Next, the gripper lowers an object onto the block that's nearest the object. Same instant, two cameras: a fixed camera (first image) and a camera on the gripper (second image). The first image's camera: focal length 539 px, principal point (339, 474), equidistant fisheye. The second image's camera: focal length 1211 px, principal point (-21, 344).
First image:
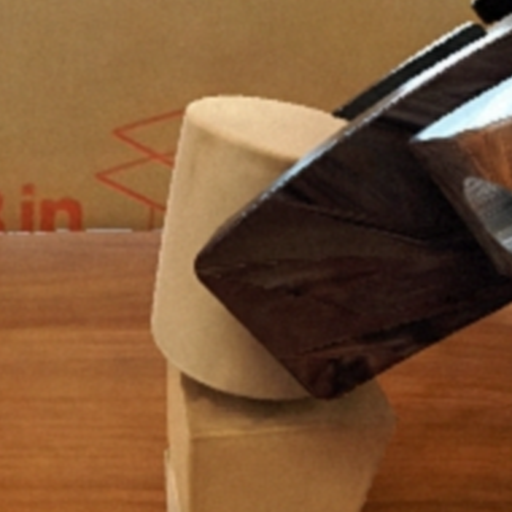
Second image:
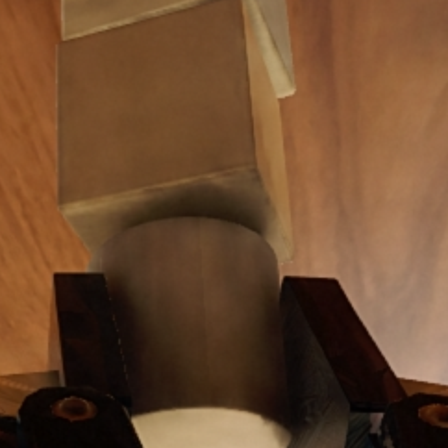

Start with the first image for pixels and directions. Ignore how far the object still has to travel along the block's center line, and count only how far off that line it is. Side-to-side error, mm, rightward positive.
-3.8 mm
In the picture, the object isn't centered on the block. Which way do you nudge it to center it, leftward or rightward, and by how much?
Rightward, 3.8 mm
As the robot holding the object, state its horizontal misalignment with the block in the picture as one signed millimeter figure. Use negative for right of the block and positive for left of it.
+3.8 mm
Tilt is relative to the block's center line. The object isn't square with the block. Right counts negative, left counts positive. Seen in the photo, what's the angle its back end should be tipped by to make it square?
6°
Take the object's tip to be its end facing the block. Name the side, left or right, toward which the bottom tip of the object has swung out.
left
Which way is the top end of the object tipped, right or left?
It's tipped right.
